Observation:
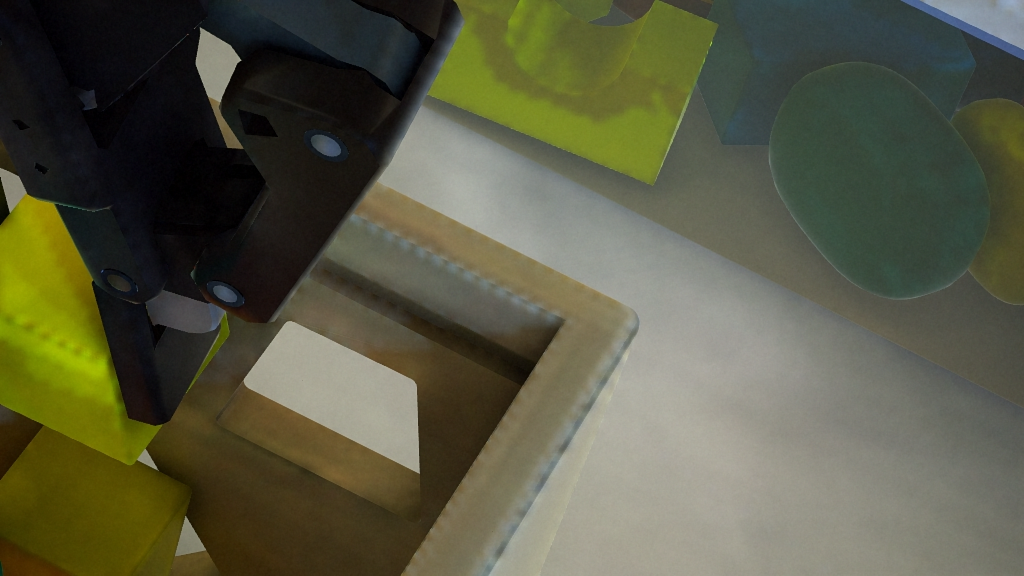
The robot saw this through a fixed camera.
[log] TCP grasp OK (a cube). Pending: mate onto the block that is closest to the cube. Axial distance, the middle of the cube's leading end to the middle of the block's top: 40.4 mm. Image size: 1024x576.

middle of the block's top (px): [83, 502]
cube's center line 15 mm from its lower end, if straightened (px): [120, 302]
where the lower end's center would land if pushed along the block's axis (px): [69, 522]
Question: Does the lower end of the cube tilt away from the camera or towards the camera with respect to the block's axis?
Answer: away
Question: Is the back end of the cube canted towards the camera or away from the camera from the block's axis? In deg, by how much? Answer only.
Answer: 10° towards
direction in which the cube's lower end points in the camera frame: [0.04, 0.59, 0.81]
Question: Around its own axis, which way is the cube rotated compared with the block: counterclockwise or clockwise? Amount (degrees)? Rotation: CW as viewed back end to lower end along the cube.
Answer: 5° clockwise
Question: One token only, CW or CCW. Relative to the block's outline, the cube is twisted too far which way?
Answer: CW
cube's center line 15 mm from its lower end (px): [93, 311]
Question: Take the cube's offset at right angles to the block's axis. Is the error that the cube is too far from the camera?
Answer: No
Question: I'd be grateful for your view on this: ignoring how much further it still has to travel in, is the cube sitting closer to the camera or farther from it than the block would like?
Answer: closer
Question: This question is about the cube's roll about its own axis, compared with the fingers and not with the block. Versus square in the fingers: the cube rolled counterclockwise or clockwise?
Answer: clockwise
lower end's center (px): [106, 365]
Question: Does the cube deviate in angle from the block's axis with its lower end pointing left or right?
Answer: right
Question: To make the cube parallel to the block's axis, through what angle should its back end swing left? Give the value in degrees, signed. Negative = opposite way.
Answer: -15
